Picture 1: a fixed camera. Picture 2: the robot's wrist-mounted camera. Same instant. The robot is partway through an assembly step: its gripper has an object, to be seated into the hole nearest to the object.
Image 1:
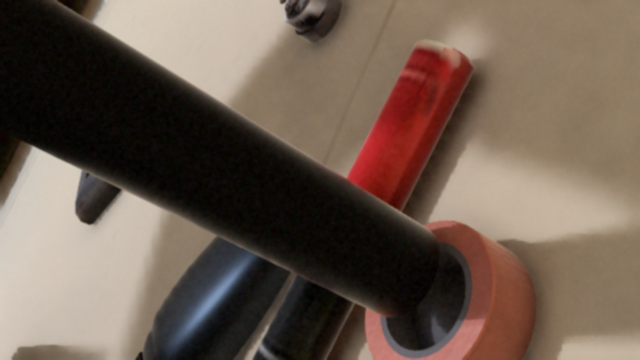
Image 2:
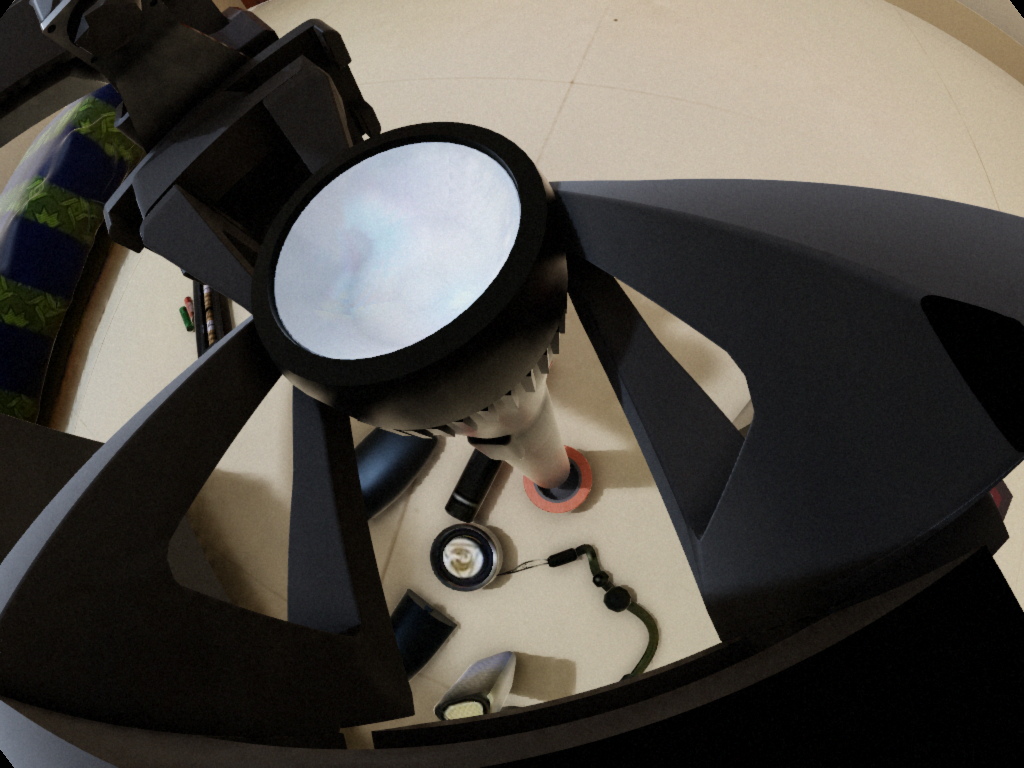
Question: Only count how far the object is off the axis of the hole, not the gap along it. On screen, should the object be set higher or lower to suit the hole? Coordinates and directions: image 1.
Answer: lower
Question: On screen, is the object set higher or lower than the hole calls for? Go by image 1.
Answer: higher
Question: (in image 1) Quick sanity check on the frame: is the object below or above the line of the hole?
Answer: Above
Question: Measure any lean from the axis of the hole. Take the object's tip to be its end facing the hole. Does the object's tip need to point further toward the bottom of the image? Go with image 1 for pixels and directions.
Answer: No
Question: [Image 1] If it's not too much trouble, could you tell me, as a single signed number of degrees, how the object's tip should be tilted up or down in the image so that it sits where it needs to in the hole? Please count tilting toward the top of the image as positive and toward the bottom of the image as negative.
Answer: +2°
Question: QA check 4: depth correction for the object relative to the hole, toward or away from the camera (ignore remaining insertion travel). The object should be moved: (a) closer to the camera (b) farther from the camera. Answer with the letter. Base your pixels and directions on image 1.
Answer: a
